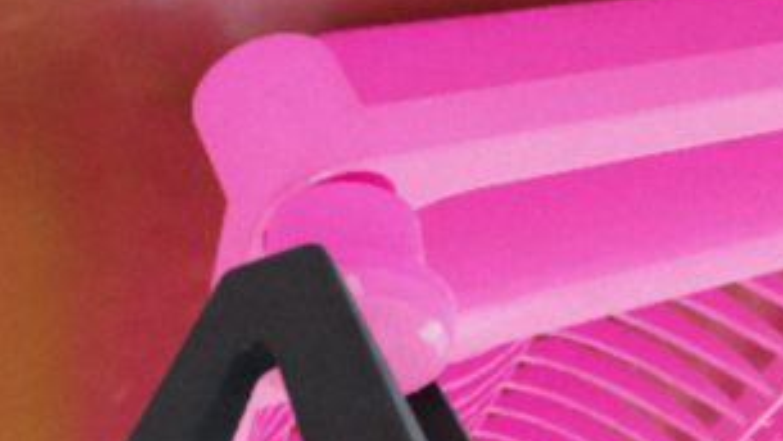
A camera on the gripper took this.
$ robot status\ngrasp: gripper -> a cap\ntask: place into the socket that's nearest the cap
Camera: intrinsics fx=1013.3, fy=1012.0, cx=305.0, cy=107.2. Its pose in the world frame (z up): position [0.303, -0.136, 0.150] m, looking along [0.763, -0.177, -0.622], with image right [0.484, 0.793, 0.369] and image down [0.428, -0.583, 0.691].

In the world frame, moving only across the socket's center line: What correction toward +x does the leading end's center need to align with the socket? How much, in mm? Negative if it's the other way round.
14.4
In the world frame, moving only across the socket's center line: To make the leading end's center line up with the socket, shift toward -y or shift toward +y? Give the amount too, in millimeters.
-y, 4.9 mm
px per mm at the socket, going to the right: 6.1
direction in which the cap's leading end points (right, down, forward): [0.01, -0.70, 0.71]
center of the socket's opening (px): x=330, y=220
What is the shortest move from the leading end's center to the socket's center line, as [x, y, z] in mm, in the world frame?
[14.4, -4.9, 0.0]
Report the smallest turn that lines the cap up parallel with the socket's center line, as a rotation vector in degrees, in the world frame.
[-17, 14, 0]
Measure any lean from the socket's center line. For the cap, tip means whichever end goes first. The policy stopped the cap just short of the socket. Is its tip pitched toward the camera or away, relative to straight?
Its tip is pitched away from the camera.
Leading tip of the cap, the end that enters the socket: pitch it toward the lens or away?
Toward the lens
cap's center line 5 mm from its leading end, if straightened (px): x=357, y=259
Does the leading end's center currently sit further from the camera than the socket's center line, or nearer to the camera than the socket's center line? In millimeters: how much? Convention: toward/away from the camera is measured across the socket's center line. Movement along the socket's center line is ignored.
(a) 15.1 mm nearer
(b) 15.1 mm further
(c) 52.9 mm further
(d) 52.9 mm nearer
a
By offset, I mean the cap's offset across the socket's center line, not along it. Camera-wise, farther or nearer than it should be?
Nearer
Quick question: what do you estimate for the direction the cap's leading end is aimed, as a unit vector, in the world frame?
[0.24, 0.29, -0.93]
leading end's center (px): x=343, y=232
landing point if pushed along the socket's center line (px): x=311, y=170
